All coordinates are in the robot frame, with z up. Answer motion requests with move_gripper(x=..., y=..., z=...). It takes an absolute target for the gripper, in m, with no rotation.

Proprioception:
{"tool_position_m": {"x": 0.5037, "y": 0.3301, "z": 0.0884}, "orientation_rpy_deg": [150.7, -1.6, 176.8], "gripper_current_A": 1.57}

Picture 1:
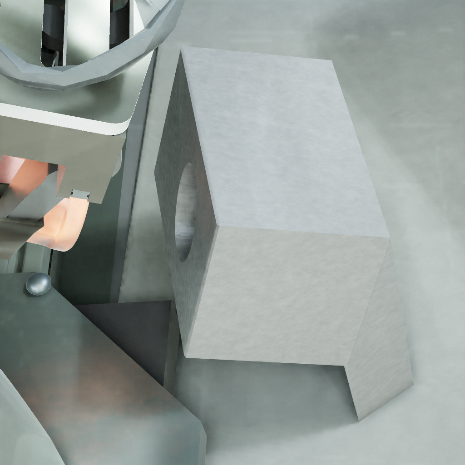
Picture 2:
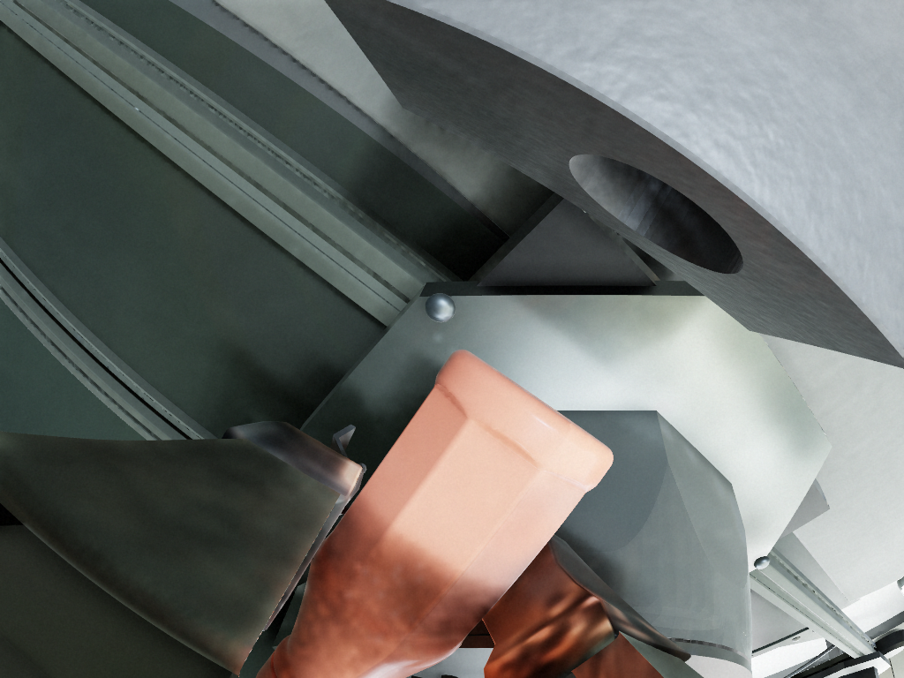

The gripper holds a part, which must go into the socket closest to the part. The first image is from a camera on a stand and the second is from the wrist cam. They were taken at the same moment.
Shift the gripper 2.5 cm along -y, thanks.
move_gripper(x=0.5037, y=0.3051, z=0.0884)
